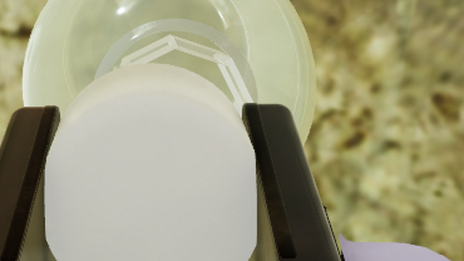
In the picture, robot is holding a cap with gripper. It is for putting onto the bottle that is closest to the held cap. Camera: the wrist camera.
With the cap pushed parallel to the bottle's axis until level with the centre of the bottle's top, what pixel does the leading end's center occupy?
(150, 155)

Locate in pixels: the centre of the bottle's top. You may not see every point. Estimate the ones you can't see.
(179, 117)

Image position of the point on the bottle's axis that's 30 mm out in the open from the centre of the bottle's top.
(192, 156)

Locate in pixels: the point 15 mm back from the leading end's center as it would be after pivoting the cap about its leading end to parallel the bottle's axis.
(152, 185)

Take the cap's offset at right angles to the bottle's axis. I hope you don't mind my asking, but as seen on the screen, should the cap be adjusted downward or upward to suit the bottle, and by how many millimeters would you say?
Upward, 5.6 mm

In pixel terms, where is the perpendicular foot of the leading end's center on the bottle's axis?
(180, 121)

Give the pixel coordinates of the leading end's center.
(151, 160)

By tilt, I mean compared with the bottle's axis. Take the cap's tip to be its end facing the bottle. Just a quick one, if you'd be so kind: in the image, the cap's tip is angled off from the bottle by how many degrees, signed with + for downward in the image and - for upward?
-5.5°

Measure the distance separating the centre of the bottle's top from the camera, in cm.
11.6 cm

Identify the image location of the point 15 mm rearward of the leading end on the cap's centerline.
(151, 196)

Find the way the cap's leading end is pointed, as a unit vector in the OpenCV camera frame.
[0.01, -0.14, 0.99]
